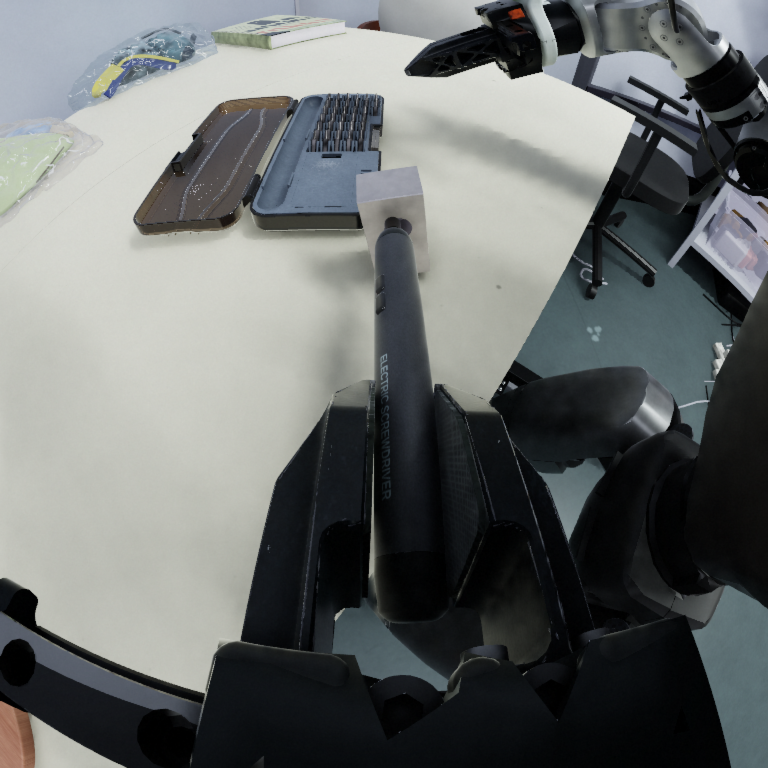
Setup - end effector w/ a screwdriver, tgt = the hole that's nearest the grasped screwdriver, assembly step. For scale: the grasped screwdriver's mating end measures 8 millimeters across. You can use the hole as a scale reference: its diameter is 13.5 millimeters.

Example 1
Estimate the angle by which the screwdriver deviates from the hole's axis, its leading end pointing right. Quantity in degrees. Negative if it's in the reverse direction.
1

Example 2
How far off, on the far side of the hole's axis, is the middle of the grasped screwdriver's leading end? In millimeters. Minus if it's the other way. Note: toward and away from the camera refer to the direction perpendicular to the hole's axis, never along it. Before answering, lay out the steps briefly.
Leading end at (392, 223), hole at (398, 229)
Gap along the axis ≈ 1.8 mm
Pushed straight in, it lands at (392, 221)
Its miss has a component of 8.6 px toward the camera
Scale that way ≈ 1.57 px/mm
Offset = 8.6 / 1.57 = 5.5 mm
So: -5.5

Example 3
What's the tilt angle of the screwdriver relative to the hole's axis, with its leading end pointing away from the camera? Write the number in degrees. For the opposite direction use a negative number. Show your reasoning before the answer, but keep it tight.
If it were straight, the screwdriver would be seen about 40° from end-on
It's seen about 27° from end-on
Its back end leans 40 - 27 = 13° toward the camera, so its leading end points away from the camera
So: 13

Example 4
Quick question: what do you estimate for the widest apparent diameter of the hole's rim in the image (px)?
28 px

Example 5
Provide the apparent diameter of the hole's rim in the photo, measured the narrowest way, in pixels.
21 px

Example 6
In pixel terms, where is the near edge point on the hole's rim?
(396, 218)

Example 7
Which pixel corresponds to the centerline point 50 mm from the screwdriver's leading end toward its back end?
(396, 285)

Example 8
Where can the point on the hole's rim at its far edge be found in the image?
(399, 239)

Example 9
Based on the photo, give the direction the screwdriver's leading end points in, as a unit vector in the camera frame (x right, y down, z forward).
[-0.01, -0.78, 0.63]

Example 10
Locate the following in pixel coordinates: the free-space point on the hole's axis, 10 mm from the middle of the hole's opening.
(400, 242)
